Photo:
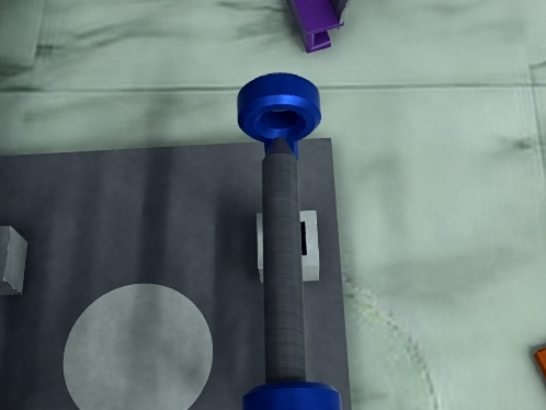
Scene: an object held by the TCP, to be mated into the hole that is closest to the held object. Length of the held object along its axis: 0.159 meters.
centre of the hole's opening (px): (279, 124)
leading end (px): (279, 139)
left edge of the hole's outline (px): (254, 126)
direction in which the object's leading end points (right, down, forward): [-0.02, -0.92, 0.40]
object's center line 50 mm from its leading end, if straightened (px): (285, 280)
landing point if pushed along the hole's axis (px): (278, 129)
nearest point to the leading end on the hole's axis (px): (279, 135)
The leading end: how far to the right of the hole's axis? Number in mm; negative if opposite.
0
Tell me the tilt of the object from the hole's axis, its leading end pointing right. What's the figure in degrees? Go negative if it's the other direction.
1
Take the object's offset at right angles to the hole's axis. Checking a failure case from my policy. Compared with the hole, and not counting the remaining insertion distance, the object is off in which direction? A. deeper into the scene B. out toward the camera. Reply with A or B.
A
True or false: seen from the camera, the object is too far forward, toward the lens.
False
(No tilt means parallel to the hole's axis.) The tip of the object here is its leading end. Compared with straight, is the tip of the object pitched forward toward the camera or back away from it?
The tip is pitched back away from the camera.
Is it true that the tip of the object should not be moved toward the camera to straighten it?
No
